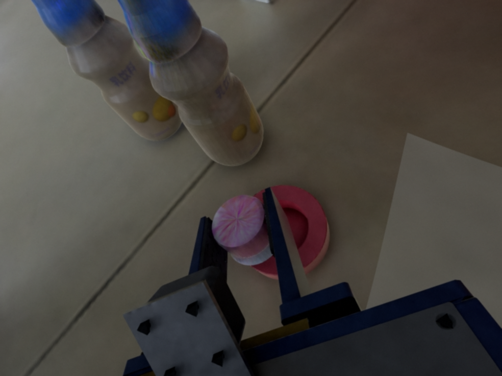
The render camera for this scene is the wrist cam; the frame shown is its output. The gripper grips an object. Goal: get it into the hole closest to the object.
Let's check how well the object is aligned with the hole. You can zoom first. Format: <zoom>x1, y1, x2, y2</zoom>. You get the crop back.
<zoom>190, 190, 370, 370</zoom>
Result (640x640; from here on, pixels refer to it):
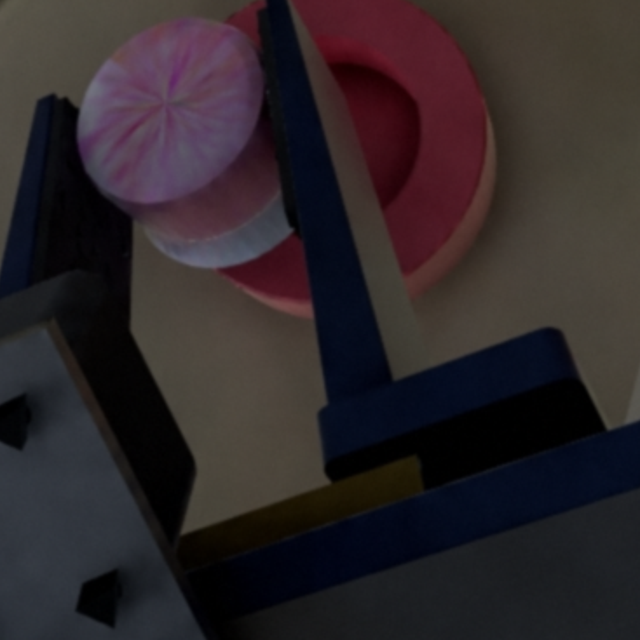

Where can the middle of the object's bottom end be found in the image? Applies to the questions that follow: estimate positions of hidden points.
(226, 165)

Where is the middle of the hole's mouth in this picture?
(314, 132)

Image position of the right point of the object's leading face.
(327, 150)

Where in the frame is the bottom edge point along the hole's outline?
(319, 237)

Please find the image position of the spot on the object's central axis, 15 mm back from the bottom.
(192, 129)

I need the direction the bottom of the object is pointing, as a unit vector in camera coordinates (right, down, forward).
[0.41, 0.53, 0.75]

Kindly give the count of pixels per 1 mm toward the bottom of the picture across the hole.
4.8

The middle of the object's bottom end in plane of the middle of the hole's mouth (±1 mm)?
no

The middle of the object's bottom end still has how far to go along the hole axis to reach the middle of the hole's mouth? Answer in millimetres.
17.5 mm

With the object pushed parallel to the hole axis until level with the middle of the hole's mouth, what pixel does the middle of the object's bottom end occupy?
(253, 190)

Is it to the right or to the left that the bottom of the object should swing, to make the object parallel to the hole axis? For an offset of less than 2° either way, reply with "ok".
left

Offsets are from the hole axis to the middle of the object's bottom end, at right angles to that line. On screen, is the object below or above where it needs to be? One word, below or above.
below

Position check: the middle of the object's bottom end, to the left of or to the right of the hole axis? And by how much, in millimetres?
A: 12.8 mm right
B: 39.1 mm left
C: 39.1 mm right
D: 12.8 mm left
D

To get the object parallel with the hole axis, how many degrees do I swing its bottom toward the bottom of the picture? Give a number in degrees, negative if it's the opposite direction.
-8

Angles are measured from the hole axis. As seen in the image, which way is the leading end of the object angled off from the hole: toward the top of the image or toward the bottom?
bottom
